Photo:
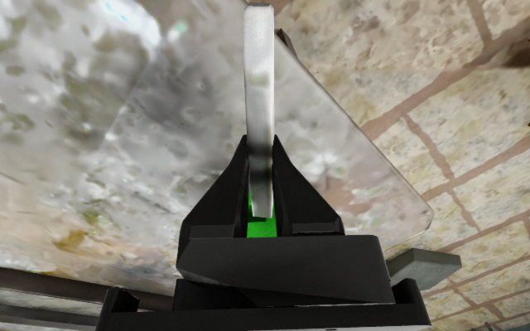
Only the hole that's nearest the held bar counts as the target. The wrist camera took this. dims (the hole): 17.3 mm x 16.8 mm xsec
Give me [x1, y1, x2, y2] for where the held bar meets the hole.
[200, 140, 300, 240]
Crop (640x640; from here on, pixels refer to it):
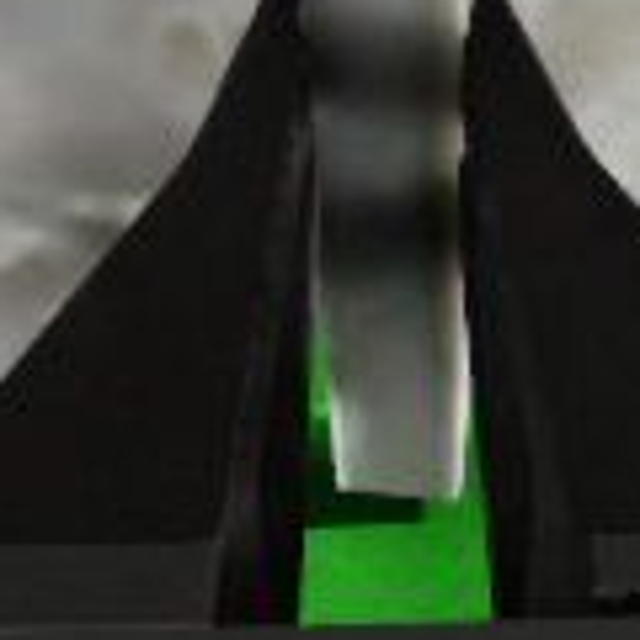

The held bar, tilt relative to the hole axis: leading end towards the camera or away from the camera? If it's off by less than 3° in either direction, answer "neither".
neither

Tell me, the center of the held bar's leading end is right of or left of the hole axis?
right

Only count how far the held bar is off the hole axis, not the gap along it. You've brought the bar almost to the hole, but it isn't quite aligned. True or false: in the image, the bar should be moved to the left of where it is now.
True

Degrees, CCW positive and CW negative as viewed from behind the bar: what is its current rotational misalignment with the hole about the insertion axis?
-9°

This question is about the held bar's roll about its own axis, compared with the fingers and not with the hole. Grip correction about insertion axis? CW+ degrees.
-8°

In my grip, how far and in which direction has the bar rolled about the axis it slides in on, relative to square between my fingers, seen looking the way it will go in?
8° clockwise

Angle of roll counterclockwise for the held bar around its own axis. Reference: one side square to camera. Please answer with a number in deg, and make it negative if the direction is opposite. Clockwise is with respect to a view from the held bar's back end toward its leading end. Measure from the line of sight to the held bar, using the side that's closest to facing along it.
-8
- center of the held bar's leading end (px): x=404, y=443
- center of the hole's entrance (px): x=358, y=462
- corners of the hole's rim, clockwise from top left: x=290, y=405, x=422, y=398, x=430, y=522, x=292, y=529
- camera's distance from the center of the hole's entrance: 22.4 cm
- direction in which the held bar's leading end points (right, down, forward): [0.01, 0.62, 0.79]
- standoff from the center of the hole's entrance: 5 mm
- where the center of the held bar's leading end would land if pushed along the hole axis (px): x=405, y=461
